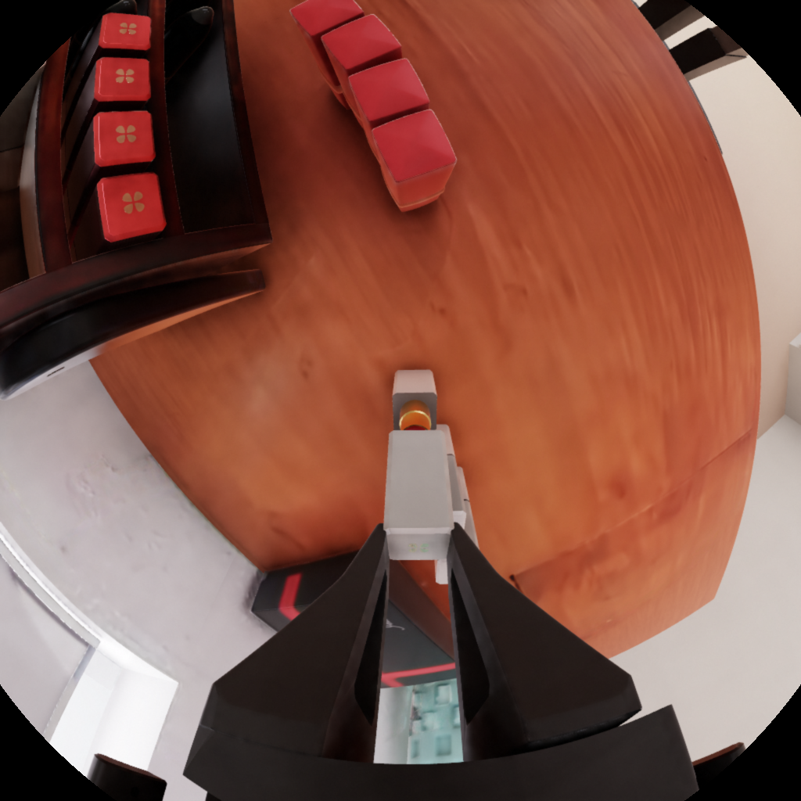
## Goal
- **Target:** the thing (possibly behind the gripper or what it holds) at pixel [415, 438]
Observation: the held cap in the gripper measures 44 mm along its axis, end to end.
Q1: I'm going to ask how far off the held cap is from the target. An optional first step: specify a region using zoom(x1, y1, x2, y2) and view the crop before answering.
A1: zoom(300, 380, 490, 570)
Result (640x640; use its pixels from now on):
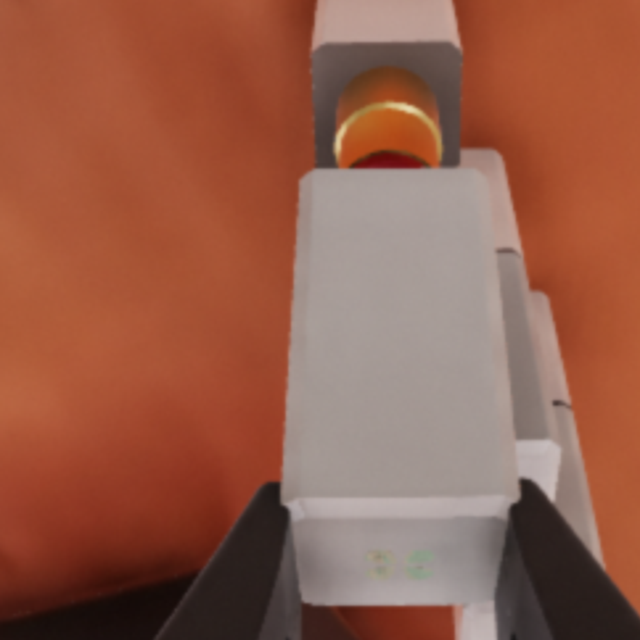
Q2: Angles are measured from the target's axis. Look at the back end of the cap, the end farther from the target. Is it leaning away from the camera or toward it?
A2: Away
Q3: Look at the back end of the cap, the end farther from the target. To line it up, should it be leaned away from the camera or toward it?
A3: Toward it
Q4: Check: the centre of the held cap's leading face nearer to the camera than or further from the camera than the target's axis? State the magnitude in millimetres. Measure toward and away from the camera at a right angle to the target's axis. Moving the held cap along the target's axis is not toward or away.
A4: 0.0 mm
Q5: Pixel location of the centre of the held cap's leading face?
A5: [393, 233]
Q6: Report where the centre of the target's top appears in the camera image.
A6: [390, 195]
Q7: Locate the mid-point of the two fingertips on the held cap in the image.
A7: [398, 524]
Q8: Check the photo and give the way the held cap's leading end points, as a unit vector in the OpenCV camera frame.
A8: [0.02, -0.62, 0.79]
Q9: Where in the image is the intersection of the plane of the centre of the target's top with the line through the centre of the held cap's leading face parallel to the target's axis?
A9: [392, 195]
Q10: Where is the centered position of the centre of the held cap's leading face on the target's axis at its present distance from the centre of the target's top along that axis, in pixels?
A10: [391, 233]
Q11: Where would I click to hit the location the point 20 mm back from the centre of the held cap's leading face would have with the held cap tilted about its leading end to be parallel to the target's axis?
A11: [396, 335]
